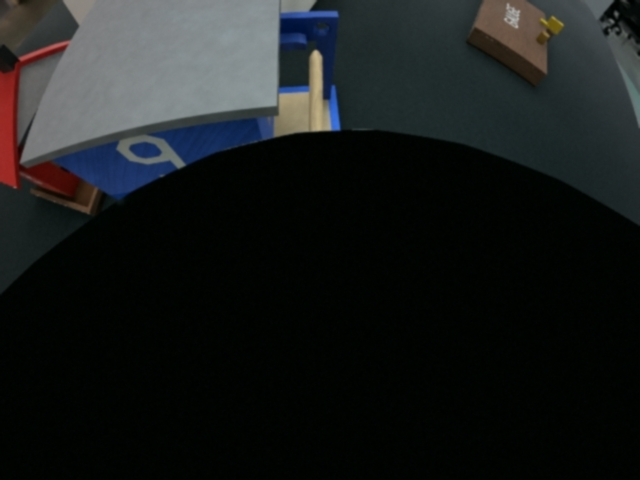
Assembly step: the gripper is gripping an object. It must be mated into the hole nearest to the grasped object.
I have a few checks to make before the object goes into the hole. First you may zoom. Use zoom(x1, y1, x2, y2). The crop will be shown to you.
zoom(250, 0, 360, 110)
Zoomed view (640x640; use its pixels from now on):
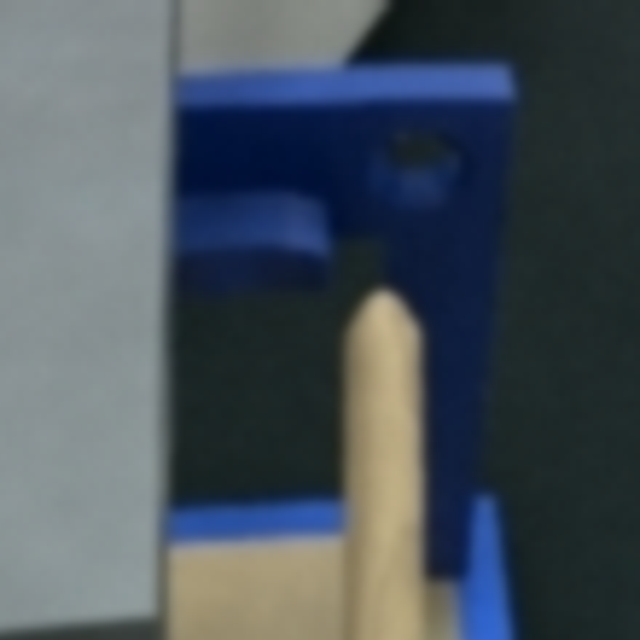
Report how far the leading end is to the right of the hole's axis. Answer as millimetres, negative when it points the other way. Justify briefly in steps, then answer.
Leading end at (383, 299), hole at (419, 170)
Gap along the axis ≈ 27.0 mm
Pushed straight in, it lands at (370, 159)
Its miss has a component of 47.6 px to the left
Scale that way ≈ 8.38 px/mm
Offset = 47.6 / 8.38 = 5.7 mm
So: -5.7
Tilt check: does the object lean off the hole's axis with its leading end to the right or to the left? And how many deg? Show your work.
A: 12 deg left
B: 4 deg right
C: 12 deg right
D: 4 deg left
Leading end at (383, 299)
30 mm back along its center line: (382, 522)
If it were straight, that would be at (400, 492)
The difference has a component of 21.5 px to the left
At about 9.8 px/mm, that's 21.5 / 9.8 = 2.2 mm
Its rear end leans asin(2.2 / 30) = 4° that way, so its leading end points to the right
So: B
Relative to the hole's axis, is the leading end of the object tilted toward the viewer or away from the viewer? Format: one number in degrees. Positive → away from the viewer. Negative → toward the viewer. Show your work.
Leading end at (383, 299)
30 mm back along its center line: (382, 522)
If it were straight, that would be at (400, 492)
The difference has a component of 32.4 px away from the viewer
At about 6.07 px/mm, that's 32.4 / 6.07 = 5.3 mm
Its rear end leans asin(5.3 / 30) = 10° that way, so its leading end points toward the viewer
So: -10
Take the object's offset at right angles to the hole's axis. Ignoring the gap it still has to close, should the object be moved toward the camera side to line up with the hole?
No
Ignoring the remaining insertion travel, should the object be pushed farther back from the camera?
Yes.
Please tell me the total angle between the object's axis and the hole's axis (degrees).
11
